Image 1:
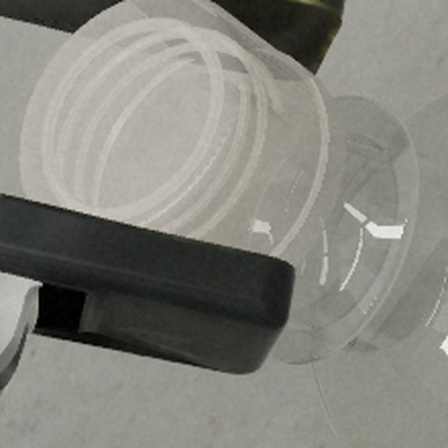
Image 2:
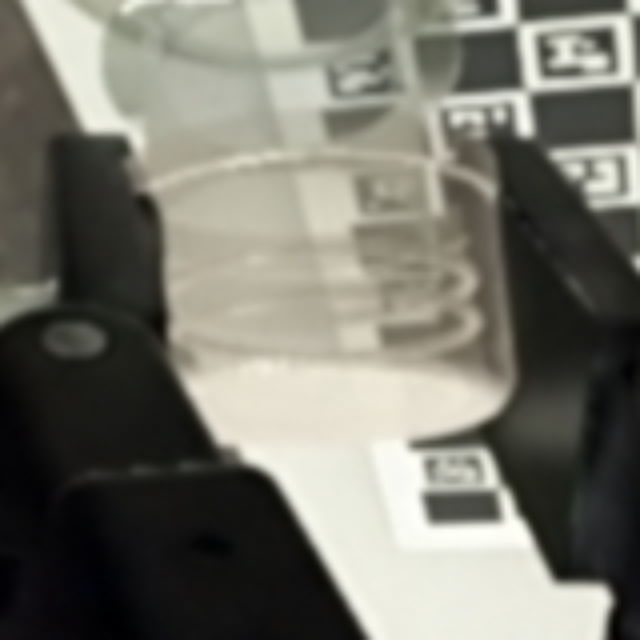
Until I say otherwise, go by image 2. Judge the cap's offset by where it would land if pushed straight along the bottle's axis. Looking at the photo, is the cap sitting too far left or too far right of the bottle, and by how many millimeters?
Too far right, 1.5 mm

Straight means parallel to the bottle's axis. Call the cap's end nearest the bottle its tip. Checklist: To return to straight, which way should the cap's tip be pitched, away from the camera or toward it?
The tip should be pitched 17.3° away from the camera.

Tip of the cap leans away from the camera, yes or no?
No

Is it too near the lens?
Yes
